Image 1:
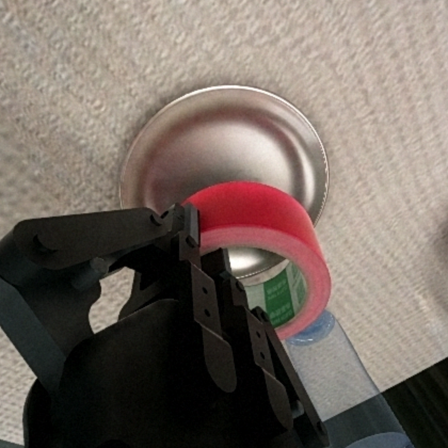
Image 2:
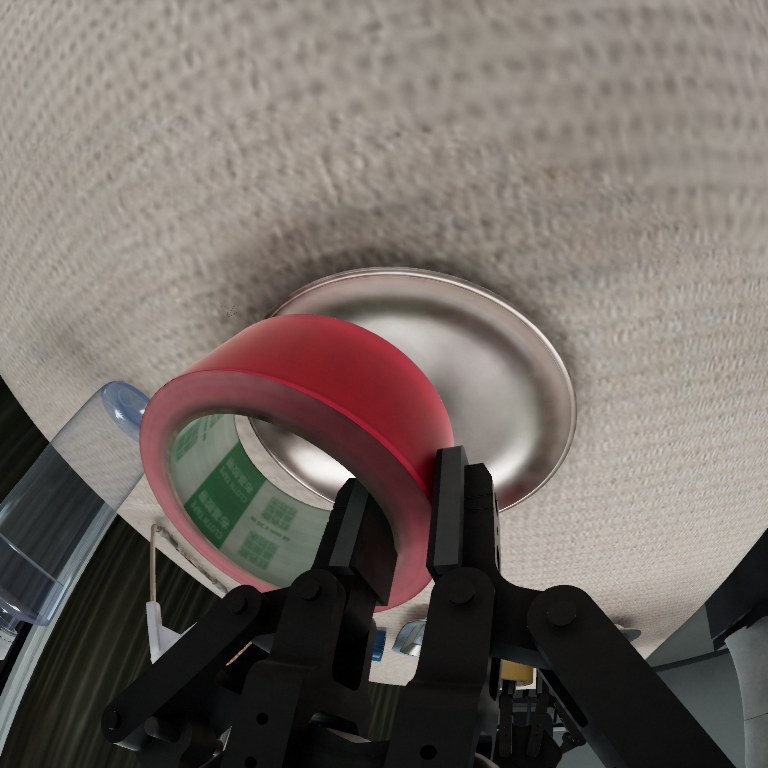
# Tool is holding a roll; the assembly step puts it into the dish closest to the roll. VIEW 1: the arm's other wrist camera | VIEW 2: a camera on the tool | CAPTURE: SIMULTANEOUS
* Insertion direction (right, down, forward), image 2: [0.19, -0.61, 0.77]
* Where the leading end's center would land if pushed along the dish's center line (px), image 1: (236, 238)
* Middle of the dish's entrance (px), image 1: (229, 201)
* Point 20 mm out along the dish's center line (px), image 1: (234, 216)
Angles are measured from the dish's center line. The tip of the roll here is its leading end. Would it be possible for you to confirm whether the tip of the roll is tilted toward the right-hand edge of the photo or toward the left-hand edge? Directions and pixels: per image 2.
It is tilted toward the right-hand edge.
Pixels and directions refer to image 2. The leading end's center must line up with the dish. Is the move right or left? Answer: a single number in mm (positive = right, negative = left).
29.5
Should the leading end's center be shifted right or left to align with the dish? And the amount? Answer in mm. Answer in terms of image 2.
29.5 mm right
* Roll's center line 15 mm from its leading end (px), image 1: (240, 263)
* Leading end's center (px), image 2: (318, 442)
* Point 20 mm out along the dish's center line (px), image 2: (391, 473)
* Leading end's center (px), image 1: (240, 248)
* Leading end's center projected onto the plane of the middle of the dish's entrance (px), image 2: (329, 417)
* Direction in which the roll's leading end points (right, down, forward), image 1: [0.01, -0.63, 0.78]
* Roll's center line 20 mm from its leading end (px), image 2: (298, 474)
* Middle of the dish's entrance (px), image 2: (400, 435)
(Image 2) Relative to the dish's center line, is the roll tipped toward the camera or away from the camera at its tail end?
Toward
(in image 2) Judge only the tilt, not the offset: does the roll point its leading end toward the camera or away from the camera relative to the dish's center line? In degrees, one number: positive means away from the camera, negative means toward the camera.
10
